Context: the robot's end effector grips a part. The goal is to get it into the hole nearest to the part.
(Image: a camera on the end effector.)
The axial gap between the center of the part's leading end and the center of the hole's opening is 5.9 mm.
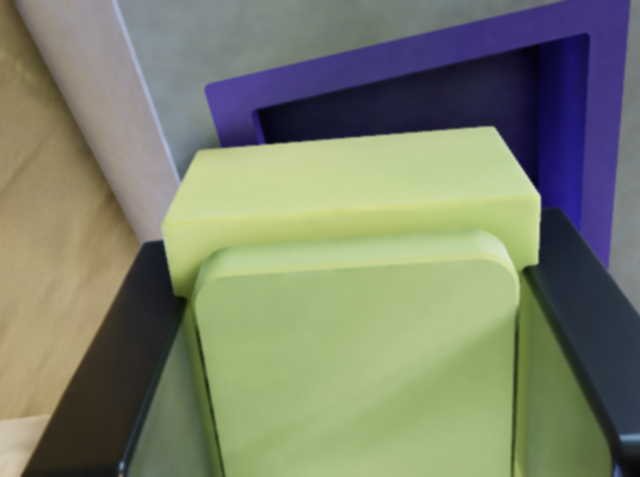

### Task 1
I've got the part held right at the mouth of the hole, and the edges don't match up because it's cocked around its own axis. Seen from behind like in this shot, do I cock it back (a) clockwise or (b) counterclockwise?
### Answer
b

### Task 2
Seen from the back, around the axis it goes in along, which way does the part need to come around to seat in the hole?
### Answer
Counterclockwise

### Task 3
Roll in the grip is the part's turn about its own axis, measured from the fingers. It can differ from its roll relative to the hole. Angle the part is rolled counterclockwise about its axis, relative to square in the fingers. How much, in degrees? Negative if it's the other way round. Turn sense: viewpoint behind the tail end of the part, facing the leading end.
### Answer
-1

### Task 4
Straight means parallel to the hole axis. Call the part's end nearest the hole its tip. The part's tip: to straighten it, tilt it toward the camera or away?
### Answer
Toward, by 14°.

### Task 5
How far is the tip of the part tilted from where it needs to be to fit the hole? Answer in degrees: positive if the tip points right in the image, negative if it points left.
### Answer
+4°

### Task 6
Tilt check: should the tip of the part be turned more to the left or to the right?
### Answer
left
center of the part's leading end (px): [353, 269]
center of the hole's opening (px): [433, 208]
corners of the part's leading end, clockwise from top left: [195, 149], [495, 124], [492, 375], [235, 390]
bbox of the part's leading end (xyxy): [195, 124, 495, 390]
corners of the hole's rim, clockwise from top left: [250, 110], [590, 31], [577, 285], [312, 344]
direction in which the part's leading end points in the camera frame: [0.04, -0.43, 0.90]
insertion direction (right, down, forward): [-0.11, -0.60, 0.79]
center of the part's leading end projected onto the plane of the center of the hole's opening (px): [344, 238]
